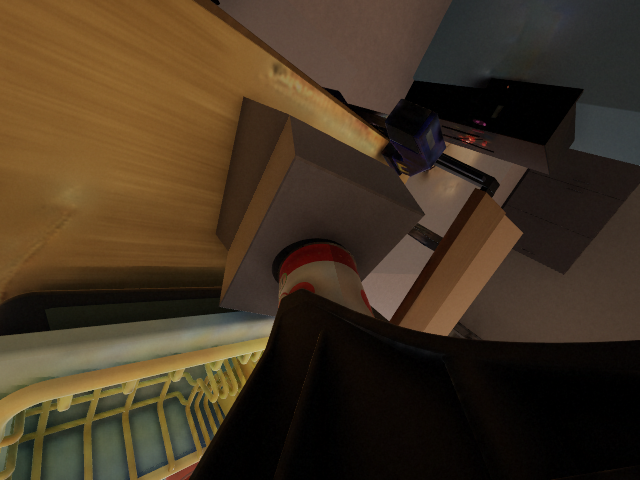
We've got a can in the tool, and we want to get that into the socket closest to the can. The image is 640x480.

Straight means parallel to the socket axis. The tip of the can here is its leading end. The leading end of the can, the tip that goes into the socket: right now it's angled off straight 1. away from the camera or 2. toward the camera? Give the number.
1
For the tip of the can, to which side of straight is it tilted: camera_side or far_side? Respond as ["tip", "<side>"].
["tip", "far_side"]
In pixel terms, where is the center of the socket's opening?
x=312, y=268
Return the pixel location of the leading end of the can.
x=318, y=274
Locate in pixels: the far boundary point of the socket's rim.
x=316, y=292
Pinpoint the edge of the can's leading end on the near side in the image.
x=313, y=242
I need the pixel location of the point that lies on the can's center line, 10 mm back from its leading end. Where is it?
x=320, y=286
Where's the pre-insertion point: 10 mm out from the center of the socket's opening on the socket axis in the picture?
x=314, y=281
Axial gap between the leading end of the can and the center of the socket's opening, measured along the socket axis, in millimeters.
5.2 mm
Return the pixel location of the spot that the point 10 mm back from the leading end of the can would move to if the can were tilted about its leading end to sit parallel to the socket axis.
x=320, y=288
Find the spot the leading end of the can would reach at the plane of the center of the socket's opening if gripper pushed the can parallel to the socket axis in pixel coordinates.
x=316, y=268
